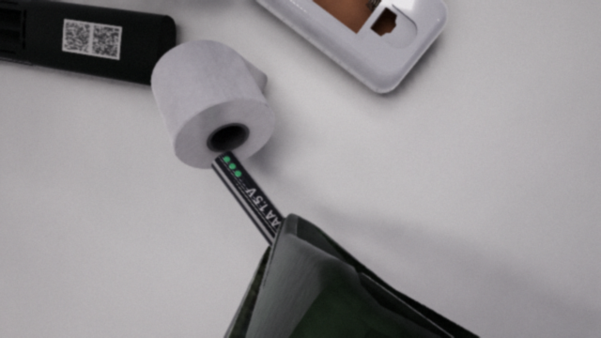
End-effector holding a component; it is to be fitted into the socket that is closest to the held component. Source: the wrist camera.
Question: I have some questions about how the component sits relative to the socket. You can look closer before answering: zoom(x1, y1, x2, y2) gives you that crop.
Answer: zoom(150, 80, 310, 240)
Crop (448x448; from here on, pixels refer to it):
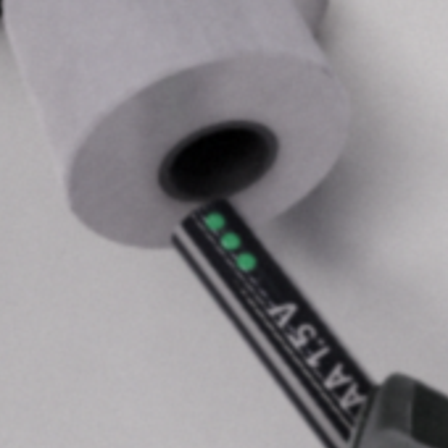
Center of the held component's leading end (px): x=201, y=221
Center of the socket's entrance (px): x=220, y=163
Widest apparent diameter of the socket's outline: 104 px
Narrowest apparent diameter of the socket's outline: 61 px
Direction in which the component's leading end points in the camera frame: [-0.63, -0.75, 0.21]
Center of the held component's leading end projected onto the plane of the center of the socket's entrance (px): x=187, y=188
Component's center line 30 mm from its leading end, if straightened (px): x=286, y=411

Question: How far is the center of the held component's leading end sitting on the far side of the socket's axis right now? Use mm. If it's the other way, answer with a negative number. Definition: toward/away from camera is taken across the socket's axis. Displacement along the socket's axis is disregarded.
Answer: 2.7

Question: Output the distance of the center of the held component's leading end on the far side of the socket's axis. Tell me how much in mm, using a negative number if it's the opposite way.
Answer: 2.7

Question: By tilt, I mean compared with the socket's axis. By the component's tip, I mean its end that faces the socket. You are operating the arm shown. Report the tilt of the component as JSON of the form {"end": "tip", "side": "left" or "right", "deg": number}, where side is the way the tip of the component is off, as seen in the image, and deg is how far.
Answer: {"end": "tip", "side": "left", "deg": 12}

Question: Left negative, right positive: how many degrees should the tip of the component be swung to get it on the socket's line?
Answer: 12°

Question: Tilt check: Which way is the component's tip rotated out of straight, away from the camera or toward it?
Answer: The tip is rotated 9° toward the camera.

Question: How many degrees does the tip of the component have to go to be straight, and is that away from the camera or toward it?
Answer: 9°, away from the camera
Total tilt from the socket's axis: 15°
